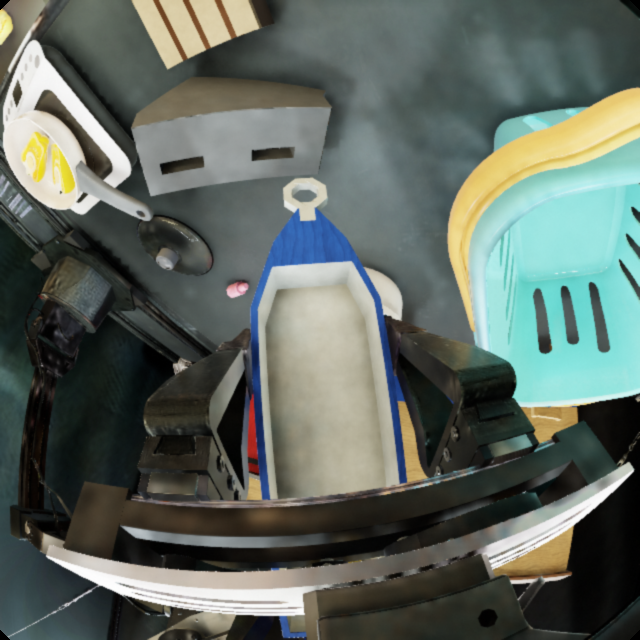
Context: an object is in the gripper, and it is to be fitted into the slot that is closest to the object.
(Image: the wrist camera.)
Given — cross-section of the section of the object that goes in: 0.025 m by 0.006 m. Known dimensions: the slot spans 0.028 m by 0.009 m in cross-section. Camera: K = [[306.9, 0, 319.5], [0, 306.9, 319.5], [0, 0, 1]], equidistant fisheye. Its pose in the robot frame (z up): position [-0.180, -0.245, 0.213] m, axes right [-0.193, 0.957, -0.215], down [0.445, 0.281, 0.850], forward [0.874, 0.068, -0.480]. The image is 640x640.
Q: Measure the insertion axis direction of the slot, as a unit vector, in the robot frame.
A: [0.00, -0.48, -0.88]
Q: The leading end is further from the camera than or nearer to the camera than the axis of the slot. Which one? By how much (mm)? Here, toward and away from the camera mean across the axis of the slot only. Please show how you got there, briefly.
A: Leading end at [303, 181], slot at [273, 153]
Gap along the axis ≈ 25.3 mm
Pushed straight in, it lands at [294, 158]
Its miss has a component of 12.0 px further from the camera
Scale that way ≈ 1.18 px/mm
Offset = 12.0 / 1.18 = 10.2 mm
Answer: Further, 10.2 mm
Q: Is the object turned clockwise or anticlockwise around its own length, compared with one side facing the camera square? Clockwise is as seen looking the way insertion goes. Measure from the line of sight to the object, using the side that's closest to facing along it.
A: Clockwise
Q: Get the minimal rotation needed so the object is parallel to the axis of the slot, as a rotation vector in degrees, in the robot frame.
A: [-9, -5, 3]
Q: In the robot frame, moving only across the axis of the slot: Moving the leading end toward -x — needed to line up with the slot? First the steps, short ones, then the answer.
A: Move to the right ≈ -12.0 mm, along [-0.39, 0.81, -0.44]
Move further from the camera ≈ -10.1 mm, along [0.92, 0.34, -0.19]
x: -12.0 × -0.39 + -10.1 × 0.92 = -4.6 mm
Answer: Yes
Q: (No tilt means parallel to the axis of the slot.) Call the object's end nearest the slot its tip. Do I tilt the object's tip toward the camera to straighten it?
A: No.
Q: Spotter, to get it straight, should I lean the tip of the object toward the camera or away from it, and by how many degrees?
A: Away from the camera, 2°
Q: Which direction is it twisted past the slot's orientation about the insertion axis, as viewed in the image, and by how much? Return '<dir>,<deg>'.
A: counterclockwise,8
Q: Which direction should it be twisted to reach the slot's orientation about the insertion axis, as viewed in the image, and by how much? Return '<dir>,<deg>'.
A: clockwise,8
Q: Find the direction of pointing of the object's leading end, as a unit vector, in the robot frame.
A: [-0.10, -0.33, -0.94]
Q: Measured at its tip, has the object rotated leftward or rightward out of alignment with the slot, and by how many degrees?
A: Rightward, 11°
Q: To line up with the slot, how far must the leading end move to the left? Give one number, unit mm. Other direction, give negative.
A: +12.0
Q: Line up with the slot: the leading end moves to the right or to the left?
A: Left
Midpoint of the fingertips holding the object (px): [317, 330]
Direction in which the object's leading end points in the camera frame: [-0.10, -0.93, 0.34]
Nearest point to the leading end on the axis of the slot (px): [280, 176]
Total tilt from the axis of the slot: 11°
